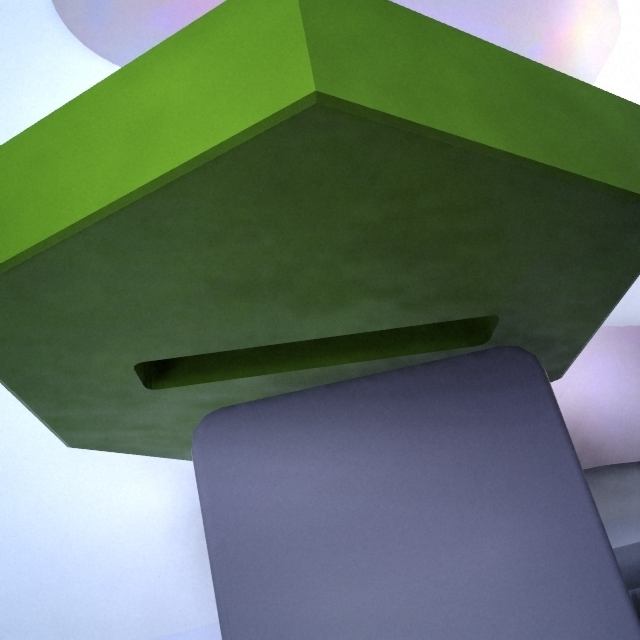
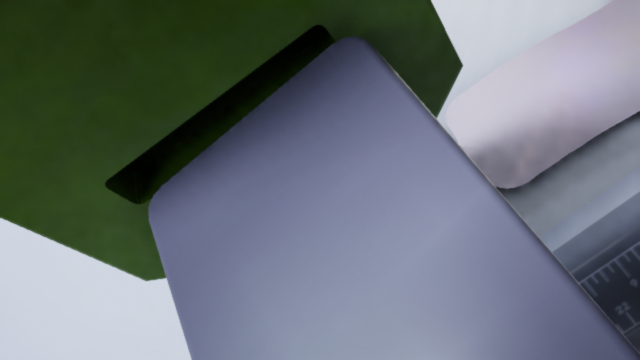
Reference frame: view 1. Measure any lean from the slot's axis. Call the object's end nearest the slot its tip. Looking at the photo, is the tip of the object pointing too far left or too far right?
It's pointing too far left.
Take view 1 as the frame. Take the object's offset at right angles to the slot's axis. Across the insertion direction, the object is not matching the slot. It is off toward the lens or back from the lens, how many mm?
Back from the lens, 3 mm.
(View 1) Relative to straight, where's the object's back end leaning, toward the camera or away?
It's leaning away from the camera.
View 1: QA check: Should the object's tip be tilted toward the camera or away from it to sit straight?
The tip should be tilted 5° away from the camera.
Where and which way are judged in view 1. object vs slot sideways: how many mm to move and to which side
8 mm, left
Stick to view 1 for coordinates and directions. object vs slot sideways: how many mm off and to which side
8 mm, right
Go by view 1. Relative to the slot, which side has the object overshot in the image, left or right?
Right
